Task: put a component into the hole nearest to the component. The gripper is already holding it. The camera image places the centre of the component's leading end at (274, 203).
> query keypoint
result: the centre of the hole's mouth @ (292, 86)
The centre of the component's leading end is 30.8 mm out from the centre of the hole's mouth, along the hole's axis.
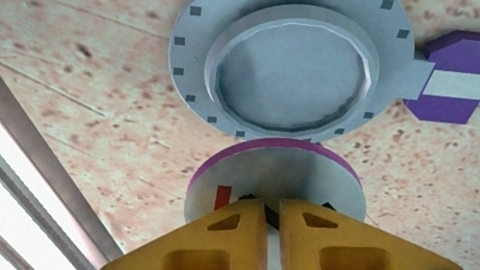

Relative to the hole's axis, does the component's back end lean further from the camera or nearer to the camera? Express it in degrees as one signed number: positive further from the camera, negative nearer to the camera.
-8

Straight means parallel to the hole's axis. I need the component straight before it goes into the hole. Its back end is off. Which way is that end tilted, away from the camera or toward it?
Toward the camera.

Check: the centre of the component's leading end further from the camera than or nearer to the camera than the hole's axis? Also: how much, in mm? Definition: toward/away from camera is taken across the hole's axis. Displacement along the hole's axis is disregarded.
Further, 6.1 mm

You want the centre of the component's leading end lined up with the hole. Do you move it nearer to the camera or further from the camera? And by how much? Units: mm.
Nearer, 6.1 mm
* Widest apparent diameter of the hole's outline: 152 px
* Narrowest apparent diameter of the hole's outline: 109 px
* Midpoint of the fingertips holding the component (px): (269, 219)
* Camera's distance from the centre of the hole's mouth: 11.6 cm
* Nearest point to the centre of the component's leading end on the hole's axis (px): (302, 186)
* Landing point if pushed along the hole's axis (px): (270, 102)
